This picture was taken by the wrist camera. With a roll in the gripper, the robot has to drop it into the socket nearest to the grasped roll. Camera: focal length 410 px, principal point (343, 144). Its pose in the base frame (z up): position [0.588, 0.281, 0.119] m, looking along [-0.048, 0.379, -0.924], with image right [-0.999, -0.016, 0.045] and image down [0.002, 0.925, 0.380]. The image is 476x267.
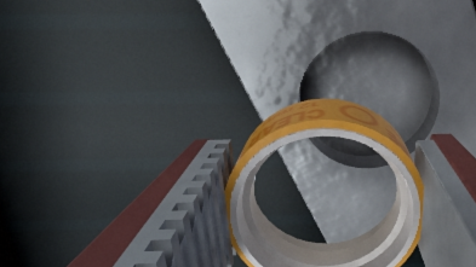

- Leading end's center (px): (326, 181)
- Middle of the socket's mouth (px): (369, 104)
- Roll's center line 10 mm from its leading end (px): (325, 207)
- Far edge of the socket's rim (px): (378, 167)
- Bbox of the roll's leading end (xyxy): [238, 97, 411, 252]
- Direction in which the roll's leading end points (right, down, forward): [-0.04, -0.38, 0.93]
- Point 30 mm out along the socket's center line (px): (386, 151)
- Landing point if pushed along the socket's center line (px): (325, 134)
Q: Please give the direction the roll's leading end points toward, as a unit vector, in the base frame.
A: [-0.01, 0.00, -1.00]
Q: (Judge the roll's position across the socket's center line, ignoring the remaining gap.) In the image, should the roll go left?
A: No
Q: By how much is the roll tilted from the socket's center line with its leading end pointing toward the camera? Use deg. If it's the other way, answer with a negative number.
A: 0
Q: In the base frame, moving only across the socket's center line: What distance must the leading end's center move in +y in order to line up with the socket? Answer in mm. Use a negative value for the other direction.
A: -8.1
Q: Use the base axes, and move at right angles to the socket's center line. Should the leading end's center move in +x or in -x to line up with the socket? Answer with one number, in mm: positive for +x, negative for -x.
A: -11.0
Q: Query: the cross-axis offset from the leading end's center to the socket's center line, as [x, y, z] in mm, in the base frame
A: [-11.0, -8.1, 0.0]
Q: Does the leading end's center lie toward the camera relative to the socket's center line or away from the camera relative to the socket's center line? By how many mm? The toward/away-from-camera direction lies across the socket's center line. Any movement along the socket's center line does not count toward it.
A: Away, 6.1 mm
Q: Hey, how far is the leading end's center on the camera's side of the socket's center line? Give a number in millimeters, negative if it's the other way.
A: -6.1
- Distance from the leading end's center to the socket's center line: 13.7 mm
